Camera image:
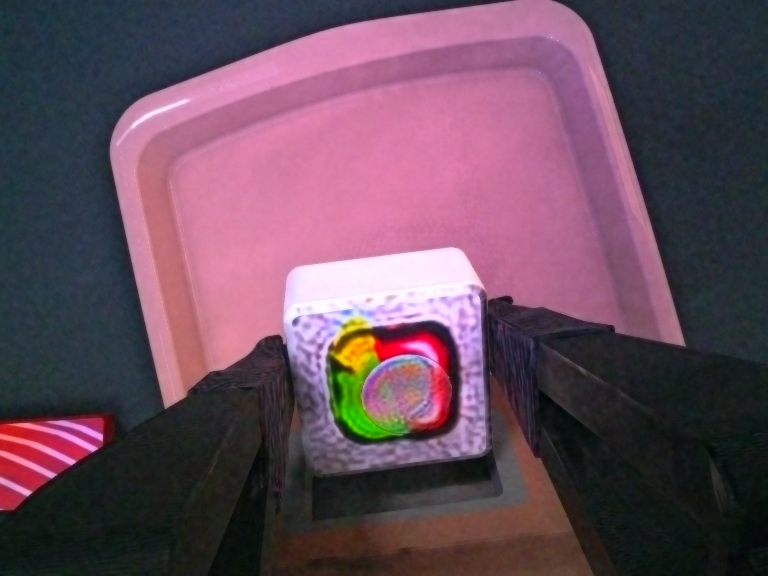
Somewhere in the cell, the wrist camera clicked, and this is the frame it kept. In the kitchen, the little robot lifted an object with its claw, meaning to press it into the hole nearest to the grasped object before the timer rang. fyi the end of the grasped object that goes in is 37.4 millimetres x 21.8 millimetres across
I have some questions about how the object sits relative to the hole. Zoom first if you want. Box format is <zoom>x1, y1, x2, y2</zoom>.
<zoom>220, 206, 590, 576</zoom>
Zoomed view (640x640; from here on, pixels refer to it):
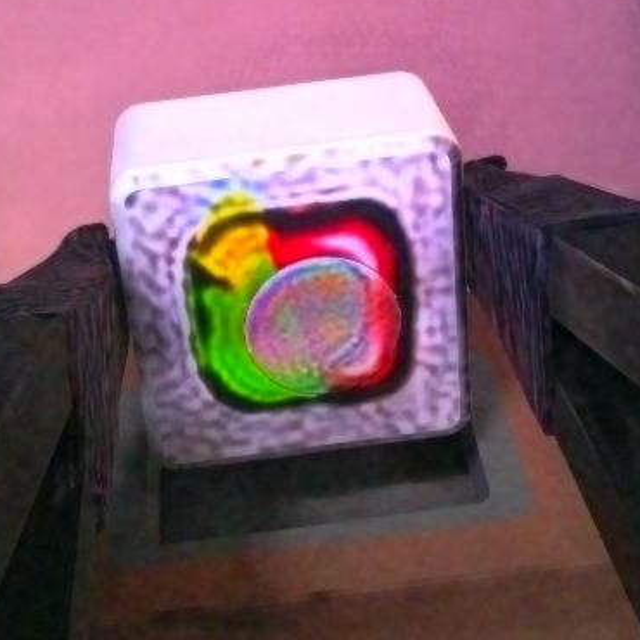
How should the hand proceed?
Swing the object's tail end 10 degrees towards the camera, pivoting on its leading end. Move the object 3 mm towards the camera. Then slide it straight in.
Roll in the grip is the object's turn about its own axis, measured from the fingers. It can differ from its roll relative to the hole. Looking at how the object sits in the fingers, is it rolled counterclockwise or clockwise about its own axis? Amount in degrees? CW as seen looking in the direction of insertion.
0 degrees
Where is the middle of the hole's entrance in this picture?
(310, 449)
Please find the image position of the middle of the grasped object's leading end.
(306, 409)
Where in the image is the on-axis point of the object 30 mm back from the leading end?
(284, 182)
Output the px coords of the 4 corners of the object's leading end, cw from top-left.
(158, 382), (436, 348), (471, 439), (157, 478)
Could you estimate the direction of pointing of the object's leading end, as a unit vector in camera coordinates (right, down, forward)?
[0.09, 0.93, 0.36]
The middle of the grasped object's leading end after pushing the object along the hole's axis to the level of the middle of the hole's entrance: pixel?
(308, 429)
